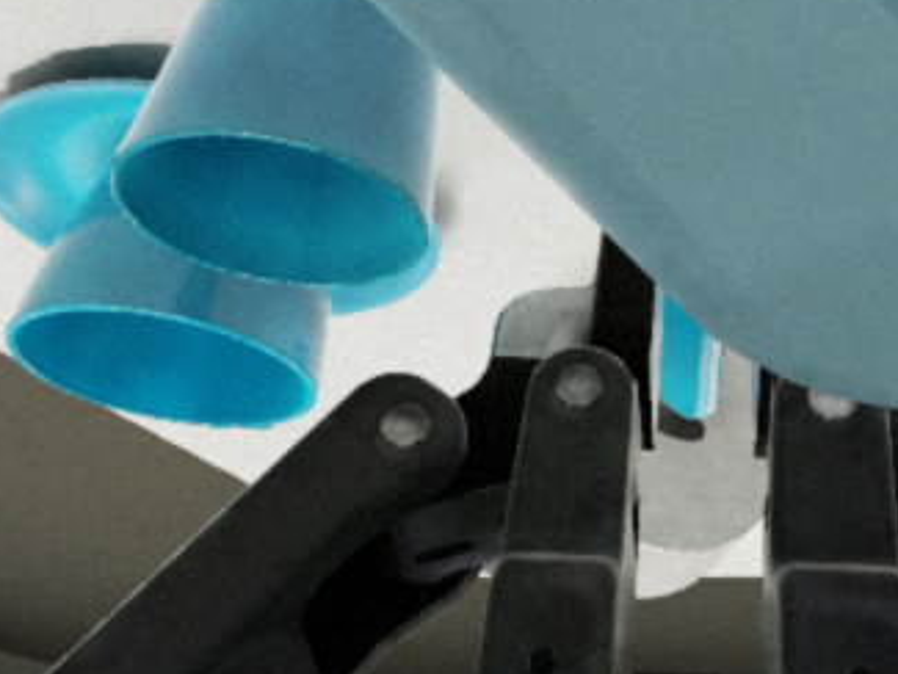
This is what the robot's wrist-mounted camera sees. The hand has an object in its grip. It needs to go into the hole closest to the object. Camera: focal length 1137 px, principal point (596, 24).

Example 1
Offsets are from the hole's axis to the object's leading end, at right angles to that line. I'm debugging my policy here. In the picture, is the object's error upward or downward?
Downward
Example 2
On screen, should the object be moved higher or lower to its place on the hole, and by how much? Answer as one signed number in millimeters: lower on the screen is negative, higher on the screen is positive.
+3.2 mm
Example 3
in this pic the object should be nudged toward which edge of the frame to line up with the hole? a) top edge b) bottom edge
a
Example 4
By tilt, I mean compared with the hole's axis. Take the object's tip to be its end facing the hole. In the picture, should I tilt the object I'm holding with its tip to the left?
Yes
